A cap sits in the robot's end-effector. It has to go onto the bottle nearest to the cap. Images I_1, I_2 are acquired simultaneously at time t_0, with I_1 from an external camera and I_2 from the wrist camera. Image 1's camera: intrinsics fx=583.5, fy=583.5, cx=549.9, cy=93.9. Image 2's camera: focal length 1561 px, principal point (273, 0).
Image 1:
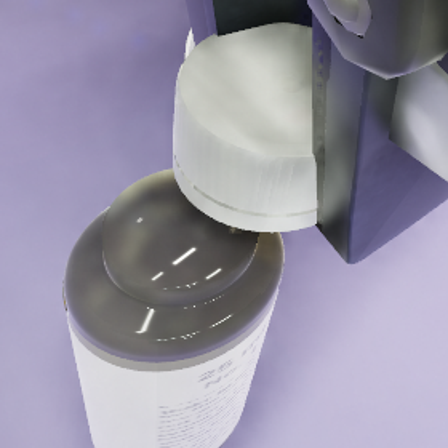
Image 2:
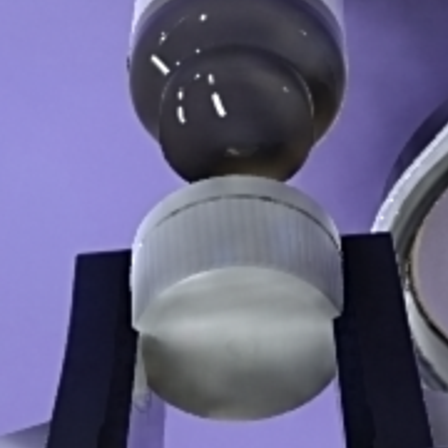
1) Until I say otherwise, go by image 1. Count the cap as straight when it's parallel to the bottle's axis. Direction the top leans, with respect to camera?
Away from the camera.

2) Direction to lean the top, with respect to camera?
Toward the camera.
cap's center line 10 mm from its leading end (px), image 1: (286, 103)
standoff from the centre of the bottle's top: 6.9 mm
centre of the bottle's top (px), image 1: (186, 221)
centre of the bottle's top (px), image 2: (236, 136)
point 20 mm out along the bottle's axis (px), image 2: (233, 268)
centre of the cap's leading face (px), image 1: (276, 158)
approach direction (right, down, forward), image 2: [-0.01, -0.54, 0.84]
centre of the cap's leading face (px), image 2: (236, 254)
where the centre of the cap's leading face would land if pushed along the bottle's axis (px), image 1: (269, 189)
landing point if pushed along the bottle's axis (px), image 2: (237, 210)

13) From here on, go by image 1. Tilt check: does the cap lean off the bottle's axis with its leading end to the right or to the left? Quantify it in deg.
right, 1°

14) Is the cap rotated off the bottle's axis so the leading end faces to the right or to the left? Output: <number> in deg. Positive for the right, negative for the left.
1
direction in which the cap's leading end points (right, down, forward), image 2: [-0.04, -0.54, 0.84]
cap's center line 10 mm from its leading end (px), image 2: (239, 323)

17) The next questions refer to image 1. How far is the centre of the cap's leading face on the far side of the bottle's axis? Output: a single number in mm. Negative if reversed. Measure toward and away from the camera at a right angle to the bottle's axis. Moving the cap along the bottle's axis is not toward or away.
5.2

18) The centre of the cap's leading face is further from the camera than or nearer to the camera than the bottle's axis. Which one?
further
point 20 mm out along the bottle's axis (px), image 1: (194, 113)

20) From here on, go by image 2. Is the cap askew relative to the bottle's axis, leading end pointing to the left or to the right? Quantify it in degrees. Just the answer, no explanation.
left, 2°

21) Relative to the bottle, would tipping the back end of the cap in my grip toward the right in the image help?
No
